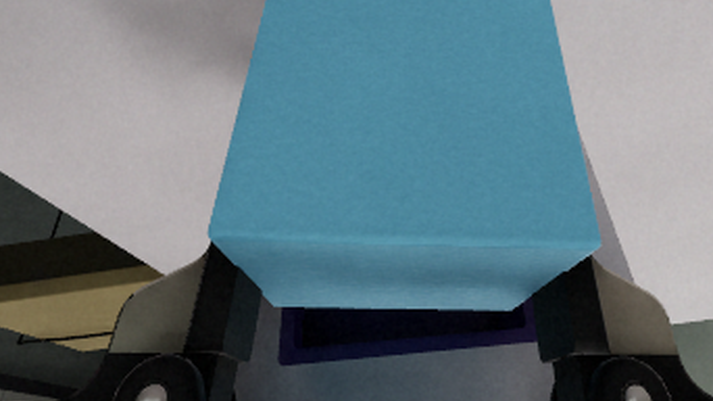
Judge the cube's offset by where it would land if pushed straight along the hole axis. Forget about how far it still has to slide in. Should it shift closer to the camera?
Yes

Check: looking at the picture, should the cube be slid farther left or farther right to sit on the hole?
Farther right

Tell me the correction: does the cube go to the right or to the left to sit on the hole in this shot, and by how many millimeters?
To the right, 3.6 millimeters

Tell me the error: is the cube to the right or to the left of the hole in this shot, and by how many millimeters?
To the left, 3.6 millimeters

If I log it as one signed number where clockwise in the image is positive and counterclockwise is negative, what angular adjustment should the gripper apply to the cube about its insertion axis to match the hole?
-5°

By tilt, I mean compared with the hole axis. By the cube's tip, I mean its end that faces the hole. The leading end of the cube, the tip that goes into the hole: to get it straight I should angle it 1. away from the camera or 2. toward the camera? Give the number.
2
